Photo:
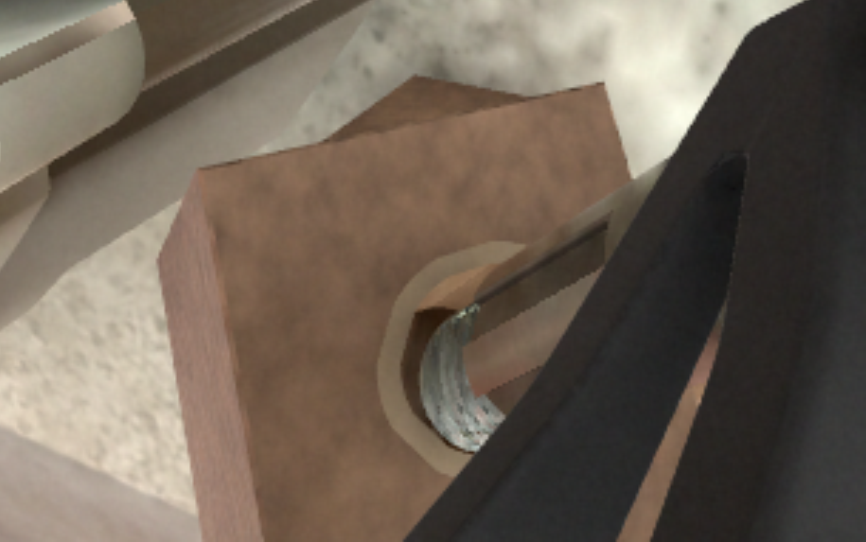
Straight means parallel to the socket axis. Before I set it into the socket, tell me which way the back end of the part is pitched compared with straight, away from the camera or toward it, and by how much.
Away from the camera by 11°
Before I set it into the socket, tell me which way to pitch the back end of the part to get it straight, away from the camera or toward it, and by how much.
Toward the camera by 11°
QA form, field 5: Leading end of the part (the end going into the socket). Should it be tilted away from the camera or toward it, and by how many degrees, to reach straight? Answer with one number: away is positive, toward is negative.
11°
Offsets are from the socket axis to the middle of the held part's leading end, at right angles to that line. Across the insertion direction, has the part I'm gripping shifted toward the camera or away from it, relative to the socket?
It has shifted toward the camera.
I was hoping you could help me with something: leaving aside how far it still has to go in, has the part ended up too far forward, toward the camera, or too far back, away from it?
forward
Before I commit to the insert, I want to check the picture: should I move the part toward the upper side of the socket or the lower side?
Move it toward the upper side in the picture.
